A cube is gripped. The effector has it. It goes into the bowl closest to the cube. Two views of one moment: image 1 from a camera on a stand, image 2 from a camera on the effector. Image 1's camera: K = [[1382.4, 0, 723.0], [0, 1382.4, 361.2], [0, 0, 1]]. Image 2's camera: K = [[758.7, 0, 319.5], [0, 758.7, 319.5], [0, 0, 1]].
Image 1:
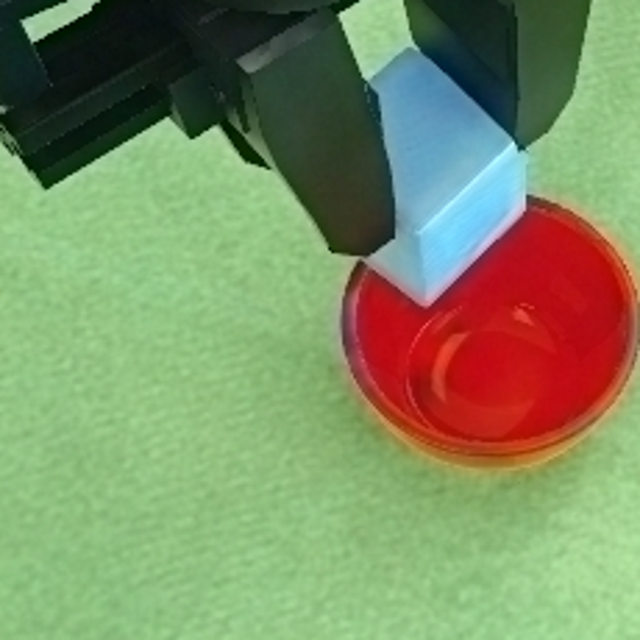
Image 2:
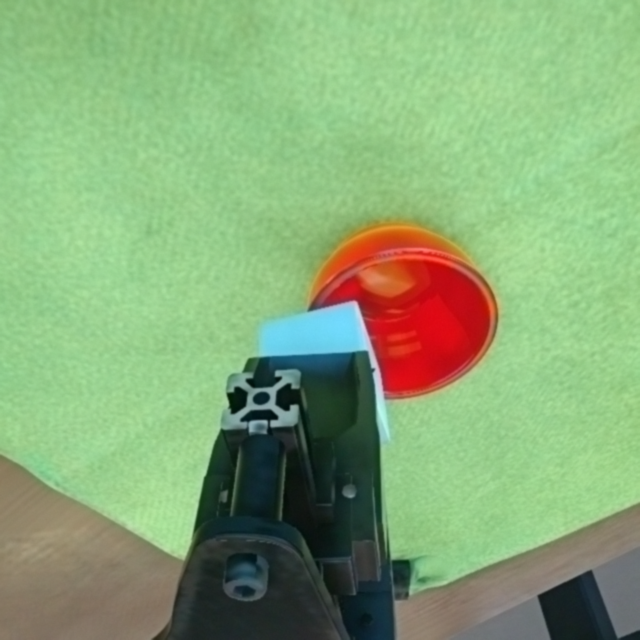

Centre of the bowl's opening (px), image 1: (493, 316)
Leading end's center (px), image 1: (422, 218)
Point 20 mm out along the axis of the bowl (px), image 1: (495, 255)
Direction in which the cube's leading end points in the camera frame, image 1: [-0.14, 0.42, 0.90]
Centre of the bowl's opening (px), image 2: (401, 332)
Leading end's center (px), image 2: (321, 346)
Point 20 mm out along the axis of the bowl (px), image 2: (414, 391)
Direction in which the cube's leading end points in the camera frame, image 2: [-0.05, -0.66, 0.75]
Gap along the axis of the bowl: 3.1 mm
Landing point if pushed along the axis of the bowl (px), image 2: (320, 338)
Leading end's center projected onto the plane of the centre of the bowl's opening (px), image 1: (423, 228)
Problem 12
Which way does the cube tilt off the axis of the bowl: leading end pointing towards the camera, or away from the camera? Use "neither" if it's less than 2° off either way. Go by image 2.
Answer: neither
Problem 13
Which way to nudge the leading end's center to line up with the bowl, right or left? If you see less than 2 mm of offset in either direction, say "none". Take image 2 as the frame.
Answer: Right
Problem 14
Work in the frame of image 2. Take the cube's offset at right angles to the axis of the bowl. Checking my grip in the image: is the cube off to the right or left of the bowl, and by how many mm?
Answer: Left, 19.3 mm
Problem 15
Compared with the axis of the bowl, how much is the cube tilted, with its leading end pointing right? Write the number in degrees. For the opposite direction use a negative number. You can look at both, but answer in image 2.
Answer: 1.0
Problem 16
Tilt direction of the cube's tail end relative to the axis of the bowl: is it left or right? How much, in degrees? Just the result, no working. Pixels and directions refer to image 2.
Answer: Left, 1.0°
